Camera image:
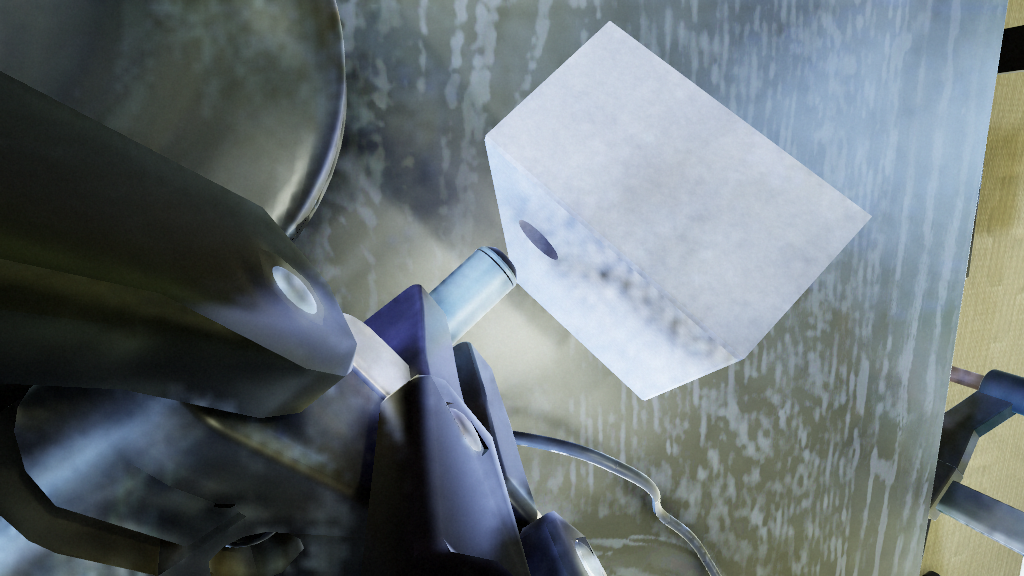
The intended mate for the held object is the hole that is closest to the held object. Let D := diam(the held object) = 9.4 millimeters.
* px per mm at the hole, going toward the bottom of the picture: 5.4
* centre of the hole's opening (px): (538, 240)
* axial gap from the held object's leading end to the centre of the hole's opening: 7.5 mm
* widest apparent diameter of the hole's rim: 54 px
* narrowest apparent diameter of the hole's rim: 13 px
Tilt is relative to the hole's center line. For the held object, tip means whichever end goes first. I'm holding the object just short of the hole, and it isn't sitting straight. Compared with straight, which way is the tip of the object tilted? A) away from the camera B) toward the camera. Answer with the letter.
A
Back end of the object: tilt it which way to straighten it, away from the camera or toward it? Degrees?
Away from the camera, 3.4°
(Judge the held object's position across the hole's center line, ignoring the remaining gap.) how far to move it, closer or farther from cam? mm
farther, 4.3 mm
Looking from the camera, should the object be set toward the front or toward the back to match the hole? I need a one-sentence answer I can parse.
It should be set toward the back.
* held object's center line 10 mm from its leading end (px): (464, 296)
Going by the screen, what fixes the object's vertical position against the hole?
Bring it lower
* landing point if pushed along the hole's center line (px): (535, 229)
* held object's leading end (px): (506, 258)
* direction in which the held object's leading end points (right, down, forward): [0.71, -0.67, 0.21]
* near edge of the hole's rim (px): (543, 235)
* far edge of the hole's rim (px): (533, 244)
